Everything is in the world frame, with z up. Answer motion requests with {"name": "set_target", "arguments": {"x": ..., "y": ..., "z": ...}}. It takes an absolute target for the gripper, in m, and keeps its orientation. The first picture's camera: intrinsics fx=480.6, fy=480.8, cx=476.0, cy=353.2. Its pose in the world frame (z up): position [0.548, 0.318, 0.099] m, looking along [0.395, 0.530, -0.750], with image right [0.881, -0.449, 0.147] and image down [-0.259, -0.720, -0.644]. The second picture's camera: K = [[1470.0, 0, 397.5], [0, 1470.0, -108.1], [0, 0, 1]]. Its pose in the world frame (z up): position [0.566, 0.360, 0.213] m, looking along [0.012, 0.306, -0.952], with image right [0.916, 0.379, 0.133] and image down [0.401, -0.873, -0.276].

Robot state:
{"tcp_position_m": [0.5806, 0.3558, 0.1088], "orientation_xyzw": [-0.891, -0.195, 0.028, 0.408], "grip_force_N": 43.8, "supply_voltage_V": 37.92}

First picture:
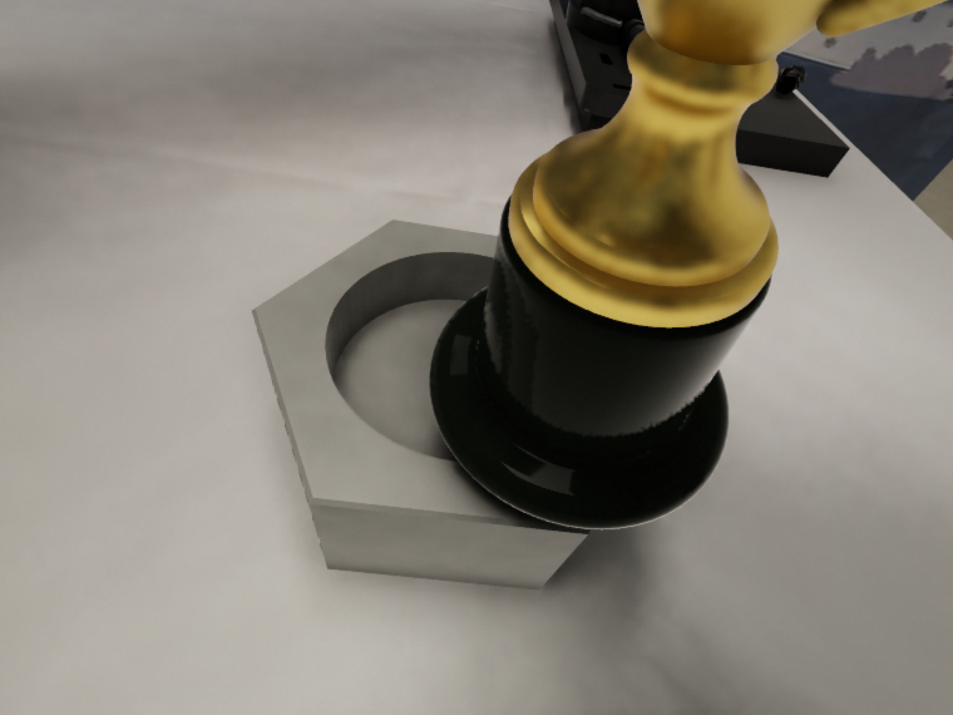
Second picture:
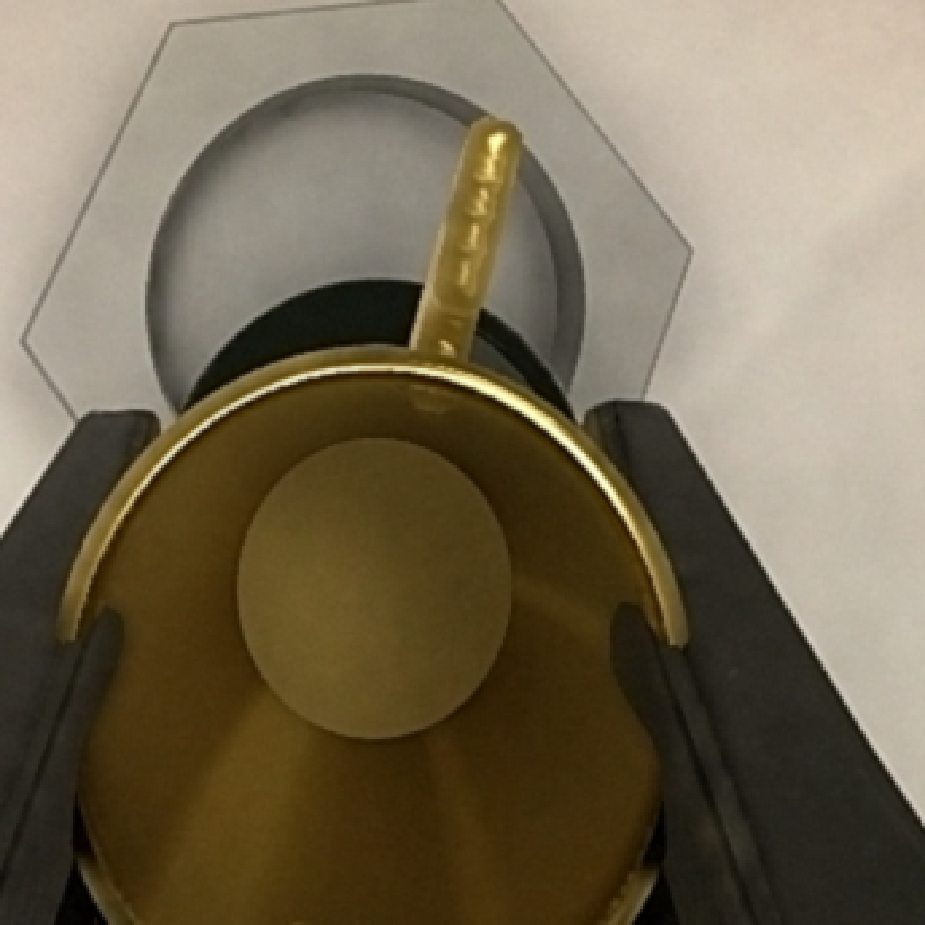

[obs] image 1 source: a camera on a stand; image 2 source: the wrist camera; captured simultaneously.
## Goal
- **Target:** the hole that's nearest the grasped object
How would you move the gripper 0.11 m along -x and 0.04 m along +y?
{"name": "set_target", "arguments": {"x": 0.4706, "y": 0.3958, "z": 0.1088}}
